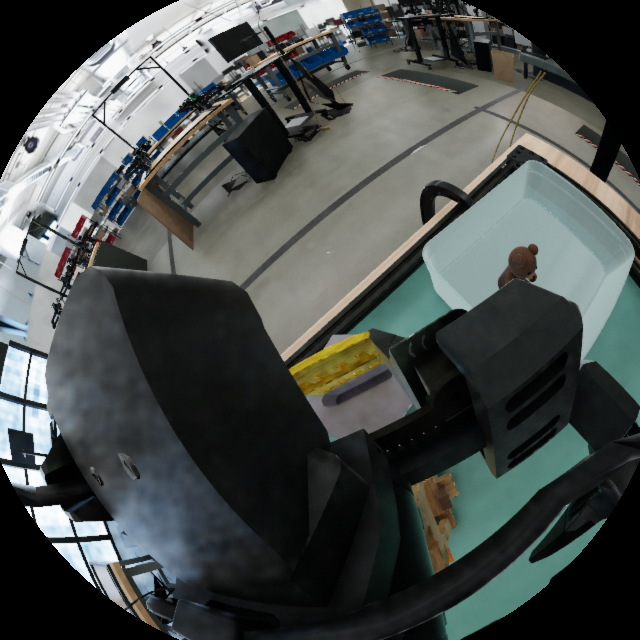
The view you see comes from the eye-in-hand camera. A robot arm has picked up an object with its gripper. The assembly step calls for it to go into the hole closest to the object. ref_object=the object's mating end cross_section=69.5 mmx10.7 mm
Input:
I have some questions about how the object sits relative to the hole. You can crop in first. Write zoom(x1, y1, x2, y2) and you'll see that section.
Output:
zoom(290, 330, 430, 470)
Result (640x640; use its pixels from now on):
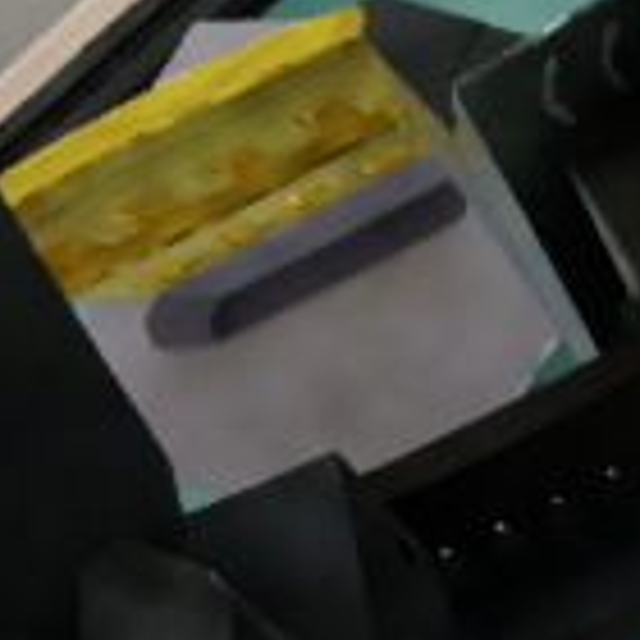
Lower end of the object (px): [292, 213]
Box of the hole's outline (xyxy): [146, 152, 472, 357]
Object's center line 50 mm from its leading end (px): [209, 182]
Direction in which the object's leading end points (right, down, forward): [0.39, 0.31, 0.87]
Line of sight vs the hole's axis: 16.0°
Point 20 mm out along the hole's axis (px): [275, 253]
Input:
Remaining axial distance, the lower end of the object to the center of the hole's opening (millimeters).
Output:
Can't tell exactly at this size: about 0 to 18 mm. A closer look would help.
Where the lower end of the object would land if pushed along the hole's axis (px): [297, 214]
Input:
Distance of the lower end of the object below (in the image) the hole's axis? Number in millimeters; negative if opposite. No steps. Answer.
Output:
-8.3
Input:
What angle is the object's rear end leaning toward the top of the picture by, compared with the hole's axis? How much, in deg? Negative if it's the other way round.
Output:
0.4
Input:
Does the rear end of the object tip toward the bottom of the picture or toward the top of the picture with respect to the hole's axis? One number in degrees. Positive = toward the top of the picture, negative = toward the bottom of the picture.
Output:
0.4
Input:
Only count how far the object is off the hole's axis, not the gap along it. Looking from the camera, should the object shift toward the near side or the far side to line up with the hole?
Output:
Near side
